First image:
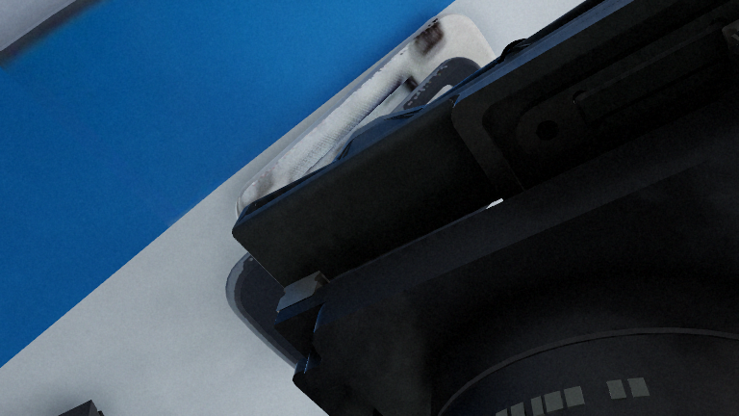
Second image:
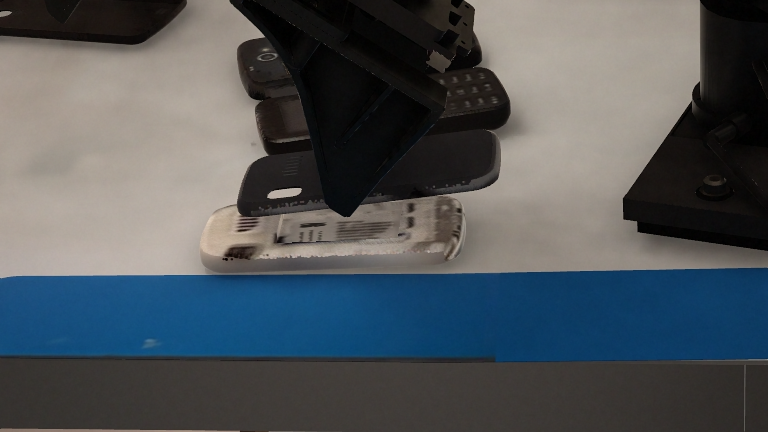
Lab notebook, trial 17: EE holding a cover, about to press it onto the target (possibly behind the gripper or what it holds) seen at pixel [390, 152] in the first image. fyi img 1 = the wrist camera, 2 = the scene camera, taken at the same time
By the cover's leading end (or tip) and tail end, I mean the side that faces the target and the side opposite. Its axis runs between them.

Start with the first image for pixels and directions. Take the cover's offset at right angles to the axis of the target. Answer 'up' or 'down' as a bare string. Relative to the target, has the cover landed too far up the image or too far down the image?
down

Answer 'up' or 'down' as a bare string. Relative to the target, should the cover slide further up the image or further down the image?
up

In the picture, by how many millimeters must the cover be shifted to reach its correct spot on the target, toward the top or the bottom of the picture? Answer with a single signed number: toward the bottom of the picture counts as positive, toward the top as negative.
-20.5 mm

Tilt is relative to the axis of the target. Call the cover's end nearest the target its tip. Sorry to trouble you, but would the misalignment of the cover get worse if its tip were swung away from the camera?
No

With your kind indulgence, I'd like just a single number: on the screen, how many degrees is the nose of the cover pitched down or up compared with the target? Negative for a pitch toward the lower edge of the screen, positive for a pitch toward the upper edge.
-4.2°

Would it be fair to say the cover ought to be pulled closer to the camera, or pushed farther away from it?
pushed

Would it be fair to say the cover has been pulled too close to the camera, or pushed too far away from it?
pulled
